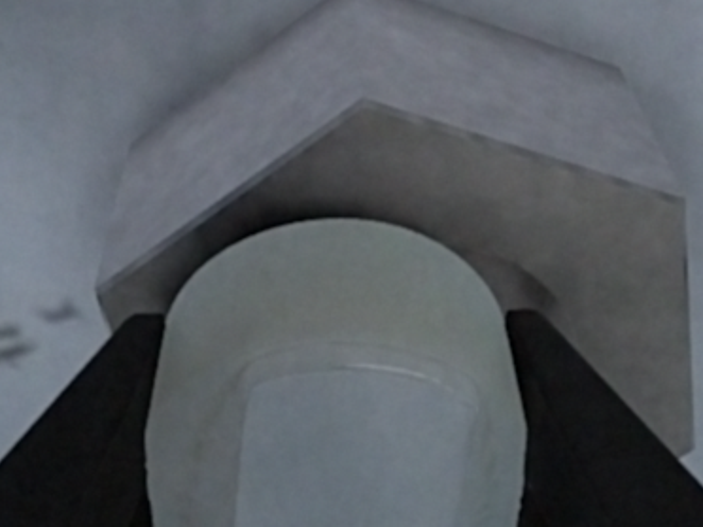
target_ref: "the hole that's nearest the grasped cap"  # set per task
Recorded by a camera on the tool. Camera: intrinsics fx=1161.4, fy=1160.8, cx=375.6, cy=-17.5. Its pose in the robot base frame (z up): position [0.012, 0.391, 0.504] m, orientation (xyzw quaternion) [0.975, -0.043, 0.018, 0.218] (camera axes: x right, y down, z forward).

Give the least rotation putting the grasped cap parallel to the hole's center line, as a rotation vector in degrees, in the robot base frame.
[-2, 1, 0]
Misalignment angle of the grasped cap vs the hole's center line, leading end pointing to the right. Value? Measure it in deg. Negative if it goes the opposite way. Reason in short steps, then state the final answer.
Leading end at (334, 355)
10 mm back along its center line: (336, 443)
If it were straight, that would be at (337, 440)
The difference has a component of 1.9 px to the left
At about 11.93 px/mm, that's 1.9 / 11.93 = 0.2 mm
Its rear end leans asin(0.2 / 10) = 1° that way, so its leading end points to the right
Answer: 1
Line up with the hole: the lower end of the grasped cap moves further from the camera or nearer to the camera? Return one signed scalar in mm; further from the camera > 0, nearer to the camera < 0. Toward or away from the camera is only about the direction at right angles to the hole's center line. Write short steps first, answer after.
Leading end at (334, 355), hole at (411, 378)
Gap along the axis ≈ 5.1 mm
Pushed straight in, it lands at (333, 317)
Its miss has a component of 66.4 px nearer to the camera
Scale that way ≈ 7.93 px/mm
Offset = 66.4 / 7.93 = 8.4 mm
Answer: 8.4
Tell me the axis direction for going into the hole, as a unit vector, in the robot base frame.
[0.00, 0.00, -1.00]
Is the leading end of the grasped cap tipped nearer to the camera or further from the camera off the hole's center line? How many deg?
2° nearer
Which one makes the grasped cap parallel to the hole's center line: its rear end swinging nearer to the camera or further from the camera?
Nearer
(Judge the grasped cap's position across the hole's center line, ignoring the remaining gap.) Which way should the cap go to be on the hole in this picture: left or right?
right
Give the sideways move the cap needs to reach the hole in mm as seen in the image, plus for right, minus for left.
+7.1 mm
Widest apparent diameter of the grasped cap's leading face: 345 px
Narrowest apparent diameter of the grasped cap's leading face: 257 px
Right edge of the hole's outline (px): (579, 364)
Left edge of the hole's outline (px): (242, 392)
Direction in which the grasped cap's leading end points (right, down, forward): [-0.04, -0.45, 0.89]
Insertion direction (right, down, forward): [-0.05, -0.42, 0.90]
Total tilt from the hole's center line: 2°
